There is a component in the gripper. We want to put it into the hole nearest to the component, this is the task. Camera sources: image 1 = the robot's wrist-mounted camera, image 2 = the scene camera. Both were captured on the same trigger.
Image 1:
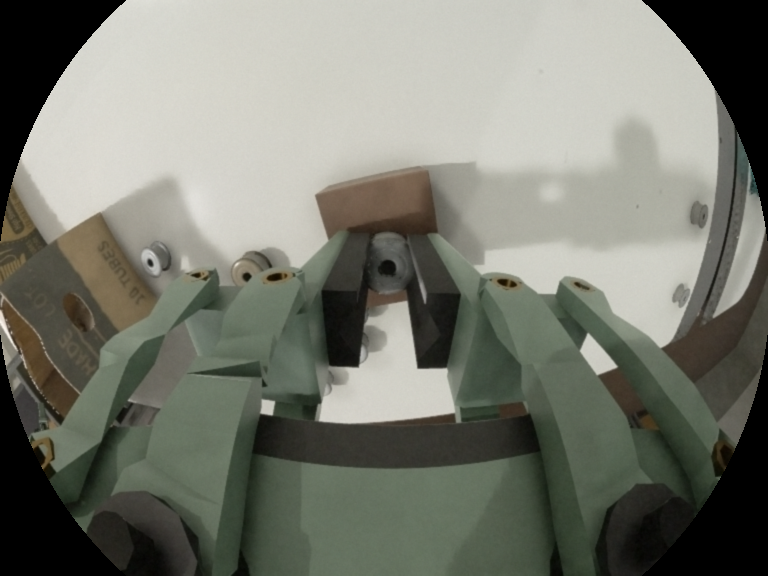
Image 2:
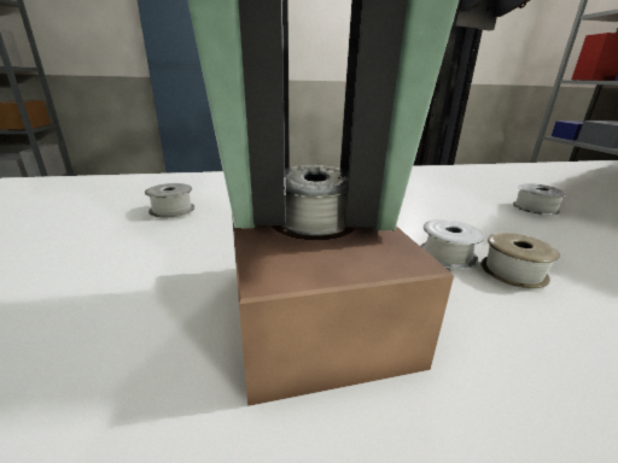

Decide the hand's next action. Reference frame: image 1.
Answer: Swing the component's back end 5 degrees away from the viewer, pivoting on its leading end. Shift the component 1.5 mm away from the viewer. Then guide it straight in.

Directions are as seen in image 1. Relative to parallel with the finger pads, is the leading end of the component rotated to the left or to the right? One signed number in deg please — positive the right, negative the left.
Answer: 0
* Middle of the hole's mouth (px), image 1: (387, 259)
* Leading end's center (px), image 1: (387, 257)
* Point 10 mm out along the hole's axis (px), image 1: (387, 270)
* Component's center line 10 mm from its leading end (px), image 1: (387, 266)
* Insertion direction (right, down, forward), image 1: [0.00, -0.49, 0.87]
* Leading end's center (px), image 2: (314, 217)
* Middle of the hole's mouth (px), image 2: (313, 220)
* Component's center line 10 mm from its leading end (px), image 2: (315, 183)
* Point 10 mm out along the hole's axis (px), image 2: (314, 185)
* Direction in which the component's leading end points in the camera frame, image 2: [-0.02, 0.87, 0.50]
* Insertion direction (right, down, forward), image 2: [-0.02, 0.90, 0.43]
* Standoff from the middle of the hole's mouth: 1.4 mm
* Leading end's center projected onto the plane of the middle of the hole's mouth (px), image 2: (314, 222)
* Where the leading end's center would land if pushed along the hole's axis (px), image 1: (387, 256)
